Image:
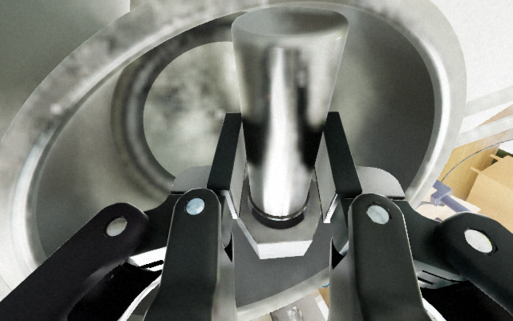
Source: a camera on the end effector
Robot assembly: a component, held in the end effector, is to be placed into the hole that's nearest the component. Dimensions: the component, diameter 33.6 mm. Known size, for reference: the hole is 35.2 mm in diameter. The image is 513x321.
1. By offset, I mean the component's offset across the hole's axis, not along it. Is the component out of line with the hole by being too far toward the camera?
No
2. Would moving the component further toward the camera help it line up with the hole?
Yes
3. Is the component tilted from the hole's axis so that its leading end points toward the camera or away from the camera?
Toward
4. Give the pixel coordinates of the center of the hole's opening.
[278, 198]
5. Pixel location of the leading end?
[278, 192]
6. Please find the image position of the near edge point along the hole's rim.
[276, 229]
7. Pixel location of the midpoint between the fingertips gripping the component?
[280, 128]
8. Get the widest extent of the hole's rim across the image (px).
63 px
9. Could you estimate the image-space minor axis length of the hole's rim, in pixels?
57 px
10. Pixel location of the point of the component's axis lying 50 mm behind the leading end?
[282, 118]
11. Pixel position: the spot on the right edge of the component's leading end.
[309, 195]
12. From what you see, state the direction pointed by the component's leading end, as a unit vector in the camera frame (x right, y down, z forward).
[0.05, 0.67, 0.74]
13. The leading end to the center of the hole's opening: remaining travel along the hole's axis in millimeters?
4.2 mm
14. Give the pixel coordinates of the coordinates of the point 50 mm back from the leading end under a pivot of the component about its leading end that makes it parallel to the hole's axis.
[282, 128]
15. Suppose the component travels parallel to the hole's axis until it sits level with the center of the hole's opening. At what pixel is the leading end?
[278, 195]
